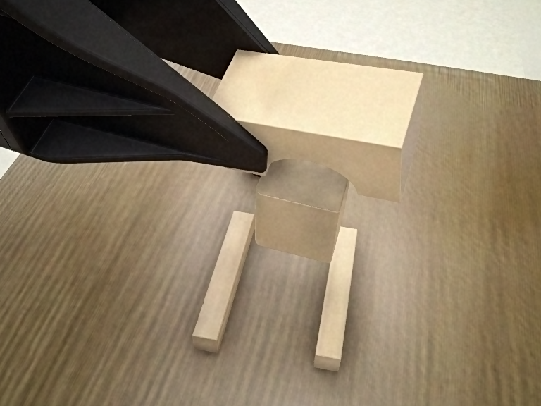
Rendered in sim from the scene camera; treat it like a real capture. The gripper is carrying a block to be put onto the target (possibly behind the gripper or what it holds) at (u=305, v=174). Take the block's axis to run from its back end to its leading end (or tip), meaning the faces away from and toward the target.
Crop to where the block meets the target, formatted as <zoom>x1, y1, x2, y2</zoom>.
<zoom>180, 40, 460, 320</zoom>
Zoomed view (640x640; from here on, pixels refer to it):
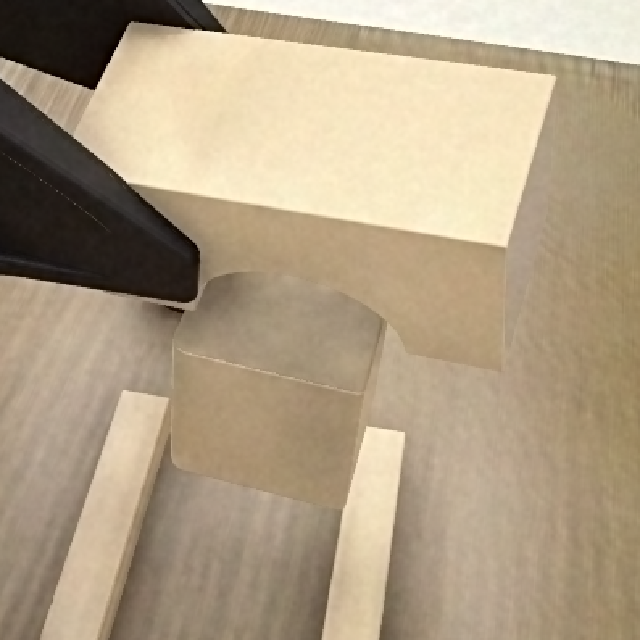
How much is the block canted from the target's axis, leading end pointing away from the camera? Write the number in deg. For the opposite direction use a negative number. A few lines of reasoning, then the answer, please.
If it were straight, the block would be seen about 48° from end-on
It's seen about 37° from end-on
Its back end leans 48 - 37 = 11° toward the camera, so its leading end points away from the camera
So: 11
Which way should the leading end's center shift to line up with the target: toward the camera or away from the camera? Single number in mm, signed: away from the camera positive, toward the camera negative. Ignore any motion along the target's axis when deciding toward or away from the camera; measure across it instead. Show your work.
Leading end at [321, 254], target at [286, 307]
Gap along the axis ≈ 10.6 mm
Pushed straight on, it lands at [316, 304]
Its miss has a component of 6.5 px away from the camera
Scale that way ≈ 4.44 px/mm
Offset = 6.5 / 4.44 = 1.5 mm
So: -1.5
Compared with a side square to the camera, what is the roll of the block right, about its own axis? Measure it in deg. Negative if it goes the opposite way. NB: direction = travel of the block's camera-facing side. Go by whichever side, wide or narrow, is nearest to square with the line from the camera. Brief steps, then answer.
Across its leading end, its midline runs from [135, 220] to [526, 290]
Square to the camera, that would run from [122, 287] to [527, 219]
So it's rolled about 24° left
So: -24
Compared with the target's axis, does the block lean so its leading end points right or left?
right
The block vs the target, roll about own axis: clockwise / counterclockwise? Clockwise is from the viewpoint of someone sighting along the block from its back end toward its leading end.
clockwise
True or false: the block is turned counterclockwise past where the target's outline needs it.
False
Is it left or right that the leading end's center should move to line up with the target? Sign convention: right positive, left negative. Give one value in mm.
-4.5
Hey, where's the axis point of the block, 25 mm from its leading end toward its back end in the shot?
[304, 143]
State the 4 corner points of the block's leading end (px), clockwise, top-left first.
[167, 152], [548, 213], [503, 373], [102, 293]
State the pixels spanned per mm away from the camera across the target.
4.5
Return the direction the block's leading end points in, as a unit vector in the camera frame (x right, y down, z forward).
[0.17, 0.53, 0.83]
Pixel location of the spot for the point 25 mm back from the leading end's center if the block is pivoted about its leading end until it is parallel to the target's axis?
[337, 119]
